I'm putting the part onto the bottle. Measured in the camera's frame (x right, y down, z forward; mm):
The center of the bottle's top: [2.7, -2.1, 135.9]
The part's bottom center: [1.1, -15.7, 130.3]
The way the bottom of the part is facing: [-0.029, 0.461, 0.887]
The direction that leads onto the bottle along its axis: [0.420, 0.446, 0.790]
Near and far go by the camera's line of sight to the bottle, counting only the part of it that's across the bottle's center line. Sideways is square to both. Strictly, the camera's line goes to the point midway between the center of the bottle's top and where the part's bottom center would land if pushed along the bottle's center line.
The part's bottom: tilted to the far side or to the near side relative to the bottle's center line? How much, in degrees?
Far side, 16.4 degrees
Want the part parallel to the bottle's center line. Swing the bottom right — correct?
Yes
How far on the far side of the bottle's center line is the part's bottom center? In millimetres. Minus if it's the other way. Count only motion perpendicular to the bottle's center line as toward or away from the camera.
5.9
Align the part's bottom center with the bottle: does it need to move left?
Yes
